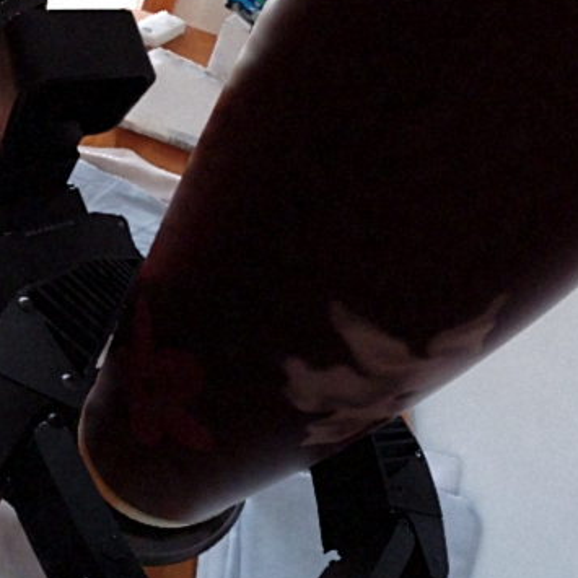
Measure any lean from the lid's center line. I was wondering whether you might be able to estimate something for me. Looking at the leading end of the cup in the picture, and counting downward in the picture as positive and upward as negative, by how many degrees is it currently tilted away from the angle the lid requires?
+9°
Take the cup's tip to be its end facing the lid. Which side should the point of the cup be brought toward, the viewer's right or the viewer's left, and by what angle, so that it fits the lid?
The viewer's right, 8°
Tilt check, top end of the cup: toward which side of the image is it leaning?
Right
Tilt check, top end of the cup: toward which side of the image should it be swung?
Left
